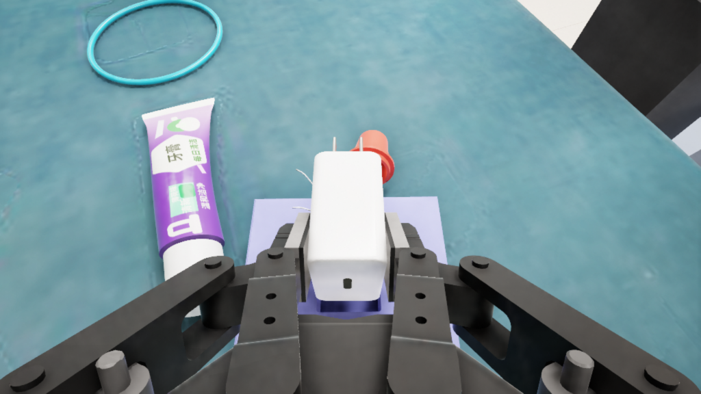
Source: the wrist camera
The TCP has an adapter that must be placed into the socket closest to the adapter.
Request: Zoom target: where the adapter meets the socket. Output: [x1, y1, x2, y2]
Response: [280, 160, 460, 340]
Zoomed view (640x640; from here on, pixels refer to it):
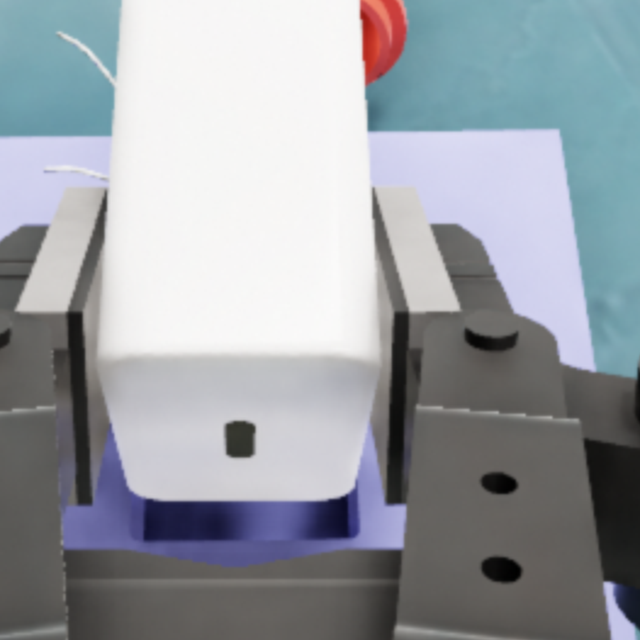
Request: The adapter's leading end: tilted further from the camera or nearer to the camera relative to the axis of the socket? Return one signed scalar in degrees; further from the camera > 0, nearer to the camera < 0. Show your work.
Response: If it were straight, the adapter would be seen about 20° from end-on
It's seen about 24° from end-on
Its top leans 24 - 20 = 4° further from the camera, so its leading end points nearer to the camera
=> -4
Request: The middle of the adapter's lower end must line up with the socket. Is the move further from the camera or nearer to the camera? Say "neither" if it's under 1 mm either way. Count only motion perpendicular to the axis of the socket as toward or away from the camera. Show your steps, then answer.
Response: Leading end at (241, 326), socket at (243, 355)
Gap along the axis ≈ 4.5 mm
Pushed straight in, it lands at (242, 337)
Its miss has a component of 17.4 px further from the camera
Scale that way ≈ 6.55 px/mm
Offset = 17.4 / 6.55 = 2.7 mm
=> Nearer
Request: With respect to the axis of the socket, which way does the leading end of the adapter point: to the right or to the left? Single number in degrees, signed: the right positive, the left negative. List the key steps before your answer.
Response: Leading end at (241, 326)
30 mm back along its center line: (240, 226)
If it were straight, that would be at (238, 240)
The difference has a component of 3.2 px to the right
At about 8.14 px/mm, that's 3.2 / 8.14 = 0.4 mm
Its top leans asin(0.4 / 30) = 1° that way, so its leading end points to the left
=> -1
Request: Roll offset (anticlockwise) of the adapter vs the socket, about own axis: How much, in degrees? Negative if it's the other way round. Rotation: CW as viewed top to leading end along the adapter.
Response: -1
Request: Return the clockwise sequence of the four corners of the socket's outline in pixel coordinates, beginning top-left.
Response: (141, 195), (342, 192), (360, 539), (129, 542)
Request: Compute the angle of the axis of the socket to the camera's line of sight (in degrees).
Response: 19 deg
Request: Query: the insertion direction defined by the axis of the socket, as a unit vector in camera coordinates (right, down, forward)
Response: [0.01, 0.49, 0.87]
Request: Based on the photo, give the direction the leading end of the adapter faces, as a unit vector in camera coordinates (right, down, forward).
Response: [0.00, 0.55, 0.84]
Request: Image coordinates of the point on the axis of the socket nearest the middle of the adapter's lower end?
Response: (242, 344)
